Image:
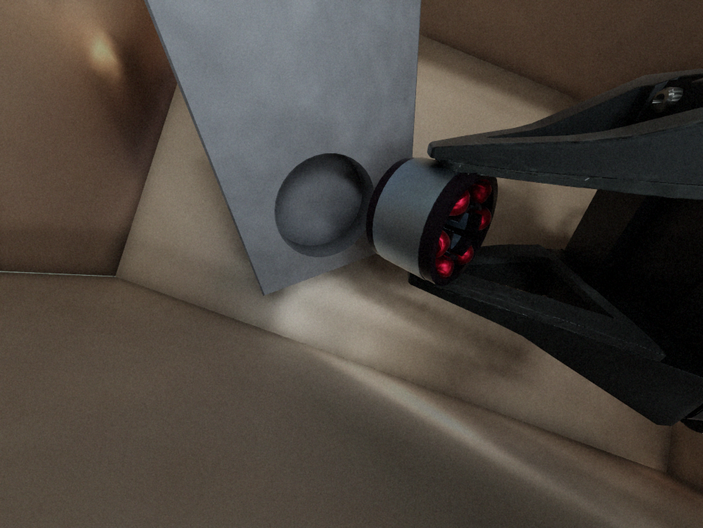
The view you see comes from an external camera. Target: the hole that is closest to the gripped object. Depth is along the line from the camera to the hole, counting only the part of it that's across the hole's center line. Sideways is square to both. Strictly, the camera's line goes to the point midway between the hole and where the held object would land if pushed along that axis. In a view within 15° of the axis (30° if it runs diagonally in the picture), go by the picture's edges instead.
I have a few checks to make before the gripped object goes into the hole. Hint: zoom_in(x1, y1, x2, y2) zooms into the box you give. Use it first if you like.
zoom_in(220, 0, 530, 310)
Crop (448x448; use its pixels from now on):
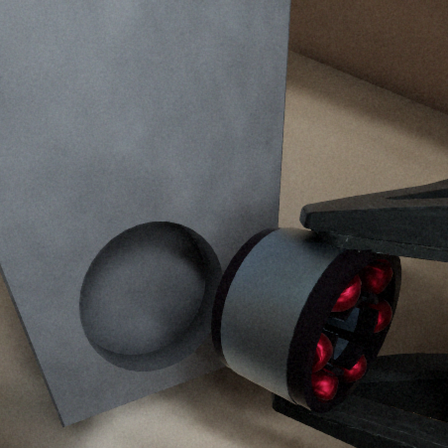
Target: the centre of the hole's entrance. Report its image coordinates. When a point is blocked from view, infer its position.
(157, 304)
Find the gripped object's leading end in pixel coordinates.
(262, 304)
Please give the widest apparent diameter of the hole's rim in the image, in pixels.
157 px
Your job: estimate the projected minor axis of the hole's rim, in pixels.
137 px
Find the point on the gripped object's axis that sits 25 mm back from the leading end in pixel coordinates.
(360, 337)
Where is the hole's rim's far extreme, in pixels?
(207, 336)
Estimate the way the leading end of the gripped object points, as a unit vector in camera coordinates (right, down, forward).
[-0.66, -0.40, 0.64]
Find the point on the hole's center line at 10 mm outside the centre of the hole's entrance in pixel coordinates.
(173, 319)
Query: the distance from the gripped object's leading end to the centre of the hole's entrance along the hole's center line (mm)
16.6 mm
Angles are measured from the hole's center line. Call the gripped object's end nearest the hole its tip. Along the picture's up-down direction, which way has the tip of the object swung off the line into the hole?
Downward
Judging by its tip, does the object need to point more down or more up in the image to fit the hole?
up
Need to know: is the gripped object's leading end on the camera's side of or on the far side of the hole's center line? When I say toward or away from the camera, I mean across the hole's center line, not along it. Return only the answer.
Far side
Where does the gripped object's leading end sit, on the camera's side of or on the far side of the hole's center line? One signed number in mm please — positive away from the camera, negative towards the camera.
+14.4
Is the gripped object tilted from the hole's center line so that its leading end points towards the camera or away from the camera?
Towards
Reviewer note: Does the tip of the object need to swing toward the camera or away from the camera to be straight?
The tip needs to swing 10° away from the camera.
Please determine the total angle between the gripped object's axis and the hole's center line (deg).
14 deg
